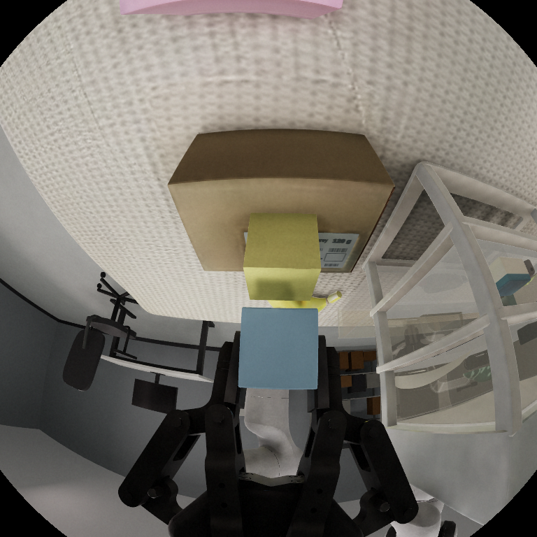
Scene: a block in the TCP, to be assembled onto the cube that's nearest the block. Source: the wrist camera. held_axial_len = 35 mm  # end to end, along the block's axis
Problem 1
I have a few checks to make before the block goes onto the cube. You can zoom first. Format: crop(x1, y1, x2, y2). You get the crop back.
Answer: crop(170, 190, 380, 400)
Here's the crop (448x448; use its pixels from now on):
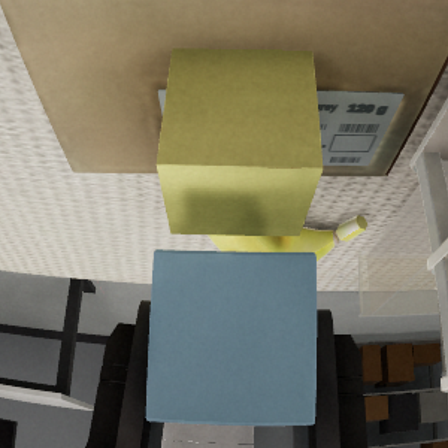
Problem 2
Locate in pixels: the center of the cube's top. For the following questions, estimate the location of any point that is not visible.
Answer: (237, 206)
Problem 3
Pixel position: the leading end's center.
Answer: (234, 263)
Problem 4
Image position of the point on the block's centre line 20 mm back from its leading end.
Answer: (232, 348)
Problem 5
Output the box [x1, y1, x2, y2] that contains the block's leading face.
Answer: [153, 248, 317, 273]
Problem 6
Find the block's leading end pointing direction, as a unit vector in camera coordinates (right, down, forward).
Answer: [0.03, -0.94, 0.34]
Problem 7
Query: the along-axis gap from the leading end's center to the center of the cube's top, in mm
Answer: 12
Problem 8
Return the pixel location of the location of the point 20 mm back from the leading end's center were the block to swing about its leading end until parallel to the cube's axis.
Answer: (232, 346)
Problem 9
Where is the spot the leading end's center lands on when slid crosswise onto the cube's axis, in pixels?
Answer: (236, 254)
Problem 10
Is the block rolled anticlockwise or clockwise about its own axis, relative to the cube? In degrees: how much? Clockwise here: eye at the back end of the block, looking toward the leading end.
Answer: 1.3° anticlockwise
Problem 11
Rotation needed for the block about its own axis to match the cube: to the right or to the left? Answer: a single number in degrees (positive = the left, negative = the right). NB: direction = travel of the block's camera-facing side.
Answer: -1.3
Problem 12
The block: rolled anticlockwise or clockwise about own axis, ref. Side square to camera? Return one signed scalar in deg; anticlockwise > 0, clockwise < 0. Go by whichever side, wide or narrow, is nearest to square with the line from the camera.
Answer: +0.1
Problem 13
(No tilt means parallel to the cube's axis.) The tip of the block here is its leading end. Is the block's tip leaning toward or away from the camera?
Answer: It's leaning toward the camera.
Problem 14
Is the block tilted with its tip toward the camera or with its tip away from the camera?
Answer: It's tilted 12.2° with its tip toward the camera.
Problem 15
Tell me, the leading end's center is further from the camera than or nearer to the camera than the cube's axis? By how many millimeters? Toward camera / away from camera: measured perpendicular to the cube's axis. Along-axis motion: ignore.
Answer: 5 mm further
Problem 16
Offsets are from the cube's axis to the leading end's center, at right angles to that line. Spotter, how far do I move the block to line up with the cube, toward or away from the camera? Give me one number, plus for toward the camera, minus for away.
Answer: +5 mm
